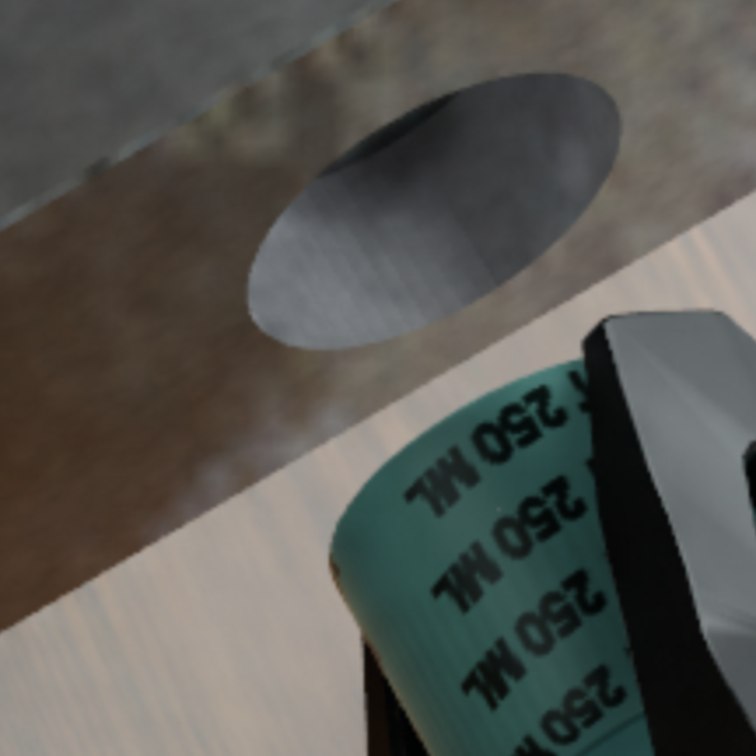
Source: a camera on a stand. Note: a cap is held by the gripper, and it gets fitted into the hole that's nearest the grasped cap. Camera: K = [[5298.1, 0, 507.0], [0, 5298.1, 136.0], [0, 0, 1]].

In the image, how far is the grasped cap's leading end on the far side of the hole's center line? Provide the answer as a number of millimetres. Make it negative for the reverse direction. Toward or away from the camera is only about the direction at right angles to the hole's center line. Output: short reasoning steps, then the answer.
Leading end at (512, 465), hole at (436, 213)
Gap along the axis ≈ 22.1 mm
Pushed straight in, it lands at (384, 253)
Its miss has a component of 7.1 px further from the camera
Scale that way ≈ 5.78 px/mm
Offset = 7.1 / 5.78 = 1.2 mm
Answer: 1.2
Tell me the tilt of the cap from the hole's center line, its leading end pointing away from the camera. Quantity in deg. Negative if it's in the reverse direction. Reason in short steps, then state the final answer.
Leading end at (512, 465)
20 mm back along its center line: (623, 675)
If it were straight, that would be at (633, 666)
The difference has a component of 2.6 px further from the camera
At about 5.01 px/mm, that's 2.6 / 5.01 = 0.5 mm
Its tail end leans asin(0.5 / 20) = 1° that way, so its leading end points nearer to the camera
Answer: -1
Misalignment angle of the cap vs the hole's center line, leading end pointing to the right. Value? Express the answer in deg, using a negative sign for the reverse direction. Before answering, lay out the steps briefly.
Leading end at (512, 465)
20 mm back along its center line: (623, 675)
If it were straight, that would be at (633, 666)
The difference has a component of 12.5 px to the left
At about 12.95 px/mm, that's 12.5 / 12.95 = 1.0 mm
Its tail end leans asin(1.0 / 20) = 3° that way, so its leading end points to the right
Answer: 3
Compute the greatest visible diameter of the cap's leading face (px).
419 px
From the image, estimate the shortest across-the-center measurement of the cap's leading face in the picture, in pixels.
168 px
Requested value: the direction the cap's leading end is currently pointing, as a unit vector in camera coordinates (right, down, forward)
[-0.43, -0.78, 0.45]
